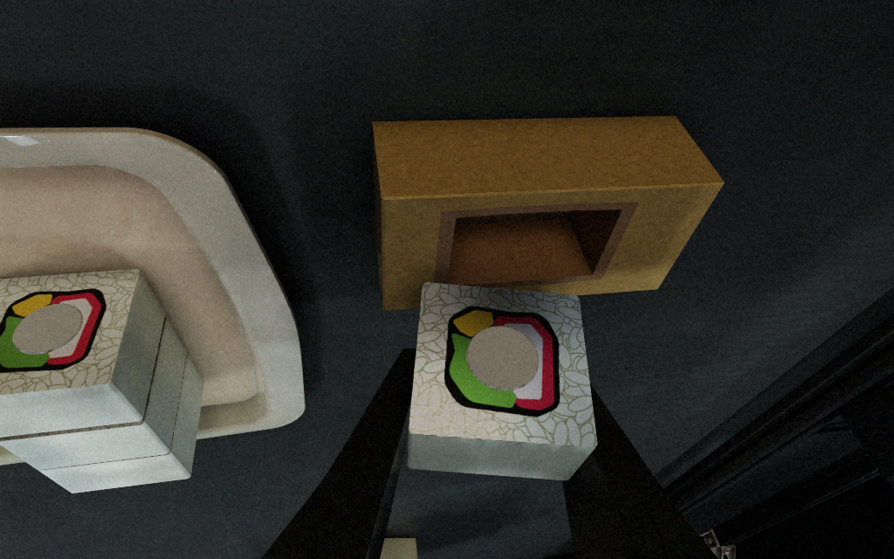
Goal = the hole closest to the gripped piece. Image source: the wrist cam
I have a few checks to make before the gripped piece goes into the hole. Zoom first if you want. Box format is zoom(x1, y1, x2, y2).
zoom(260, 90, 720, 550)
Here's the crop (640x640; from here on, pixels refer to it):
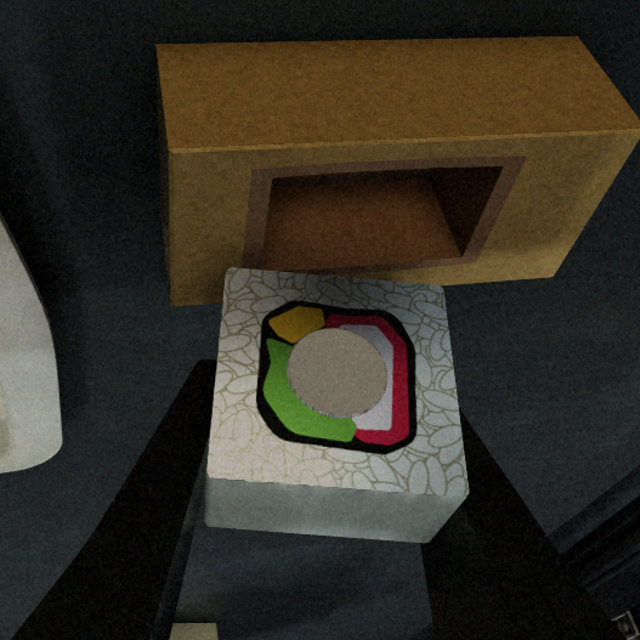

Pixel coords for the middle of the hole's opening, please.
x=376, y=221

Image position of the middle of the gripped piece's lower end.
x=326, y=310

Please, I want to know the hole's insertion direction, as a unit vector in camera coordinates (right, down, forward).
[-0.16, -0.77, 0.62]

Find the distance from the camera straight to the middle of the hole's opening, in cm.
13.5 cm

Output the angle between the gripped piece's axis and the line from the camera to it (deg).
55.7°

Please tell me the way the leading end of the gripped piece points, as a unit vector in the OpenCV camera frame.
[0.05, -0.79, 0.61]

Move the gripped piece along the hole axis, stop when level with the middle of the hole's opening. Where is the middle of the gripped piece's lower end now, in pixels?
x=315, y=266

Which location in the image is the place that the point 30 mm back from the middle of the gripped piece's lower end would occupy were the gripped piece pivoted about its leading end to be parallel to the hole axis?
x=367, y=463

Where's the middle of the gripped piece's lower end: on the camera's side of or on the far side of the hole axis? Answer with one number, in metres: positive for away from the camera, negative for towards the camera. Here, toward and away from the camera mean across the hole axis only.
0.0078

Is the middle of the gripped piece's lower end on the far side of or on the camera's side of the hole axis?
Far side

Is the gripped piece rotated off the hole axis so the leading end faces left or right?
Right

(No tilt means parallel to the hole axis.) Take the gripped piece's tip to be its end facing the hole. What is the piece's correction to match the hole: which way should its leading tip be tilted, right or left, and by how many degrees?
Left, 11.9 degrees

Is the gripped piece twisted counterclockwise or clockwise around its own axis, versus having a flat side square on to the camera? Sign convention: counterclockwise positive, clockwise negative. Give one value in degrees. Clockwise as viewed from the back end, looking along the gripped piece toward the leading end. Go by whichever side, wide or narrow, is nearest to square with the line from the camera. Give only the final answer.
-8.6

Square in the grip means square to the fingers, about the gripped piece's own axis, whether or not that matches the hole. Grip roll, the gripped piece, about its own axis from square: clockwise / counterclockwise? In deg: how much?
Counterclockwise, 0.5°
